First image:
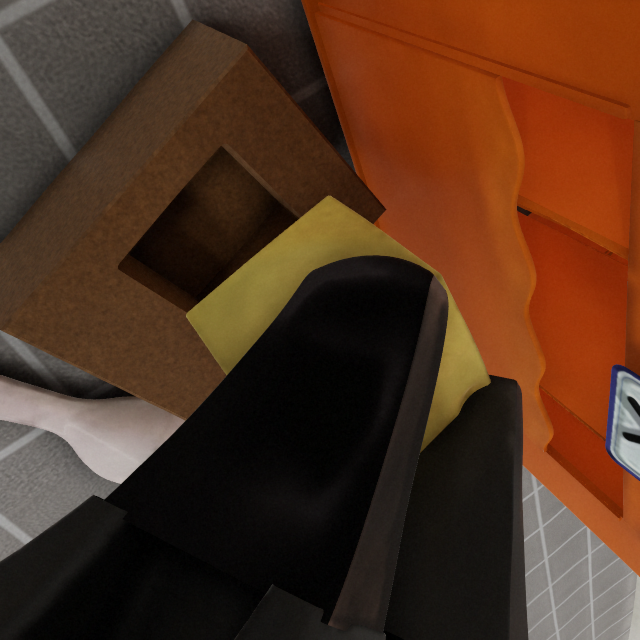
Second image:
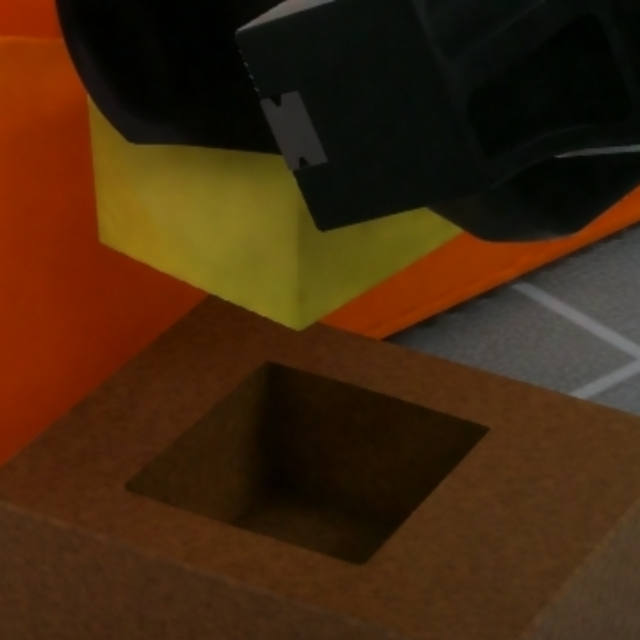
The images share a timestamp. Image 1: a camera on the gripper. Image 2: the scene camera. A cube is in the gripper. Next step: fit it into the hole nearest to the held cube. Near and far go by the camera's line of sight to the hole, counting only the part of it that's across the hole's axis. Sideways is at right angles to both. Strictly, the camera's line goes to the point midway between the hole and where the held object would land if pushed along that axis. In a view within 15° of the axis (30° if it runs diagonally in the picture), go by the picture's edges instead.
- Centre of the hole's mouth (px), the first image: (224,248)
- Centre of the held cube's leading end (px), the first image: (298,309)
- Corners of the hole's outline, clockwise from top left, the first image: (224,140), (318,233), (224,338), (114,266)
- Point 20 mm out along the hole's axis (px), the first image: (262,287)
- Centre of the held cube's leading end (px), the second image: (290,234)
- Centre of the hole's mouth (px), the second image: (311,457)
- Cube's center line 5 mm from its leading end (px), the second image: (289,199)
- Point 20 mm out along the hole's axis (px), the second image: (308,327)
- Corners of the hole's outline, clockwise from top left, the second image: (119,489), (267,358), (496,427), (360,567)
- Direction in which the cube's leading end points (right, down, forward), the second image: [-0.01, 0.85, 0.53]
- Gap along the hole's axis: 33.1 mm
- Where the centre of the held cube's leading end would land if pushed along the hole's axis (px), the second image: (296,453)
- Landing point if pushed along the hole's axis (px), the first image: (230,241)

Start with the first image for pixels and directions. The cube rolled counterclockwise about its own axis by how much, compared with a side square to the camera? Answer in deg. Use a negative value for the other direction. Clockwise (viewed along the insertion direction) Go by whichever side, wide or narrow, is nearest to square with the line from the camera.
-7

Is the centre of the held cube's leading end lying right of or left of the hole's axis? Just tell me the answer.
Right

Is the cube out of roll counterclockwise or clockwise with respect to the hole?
Clockwise

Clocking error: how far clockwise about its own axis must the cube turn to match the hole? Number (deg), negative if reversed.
-11

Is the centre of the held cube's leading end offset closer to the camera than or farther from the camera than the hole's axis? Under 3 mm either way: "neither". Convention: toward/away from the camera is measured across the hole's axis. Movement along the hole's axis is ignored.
neither
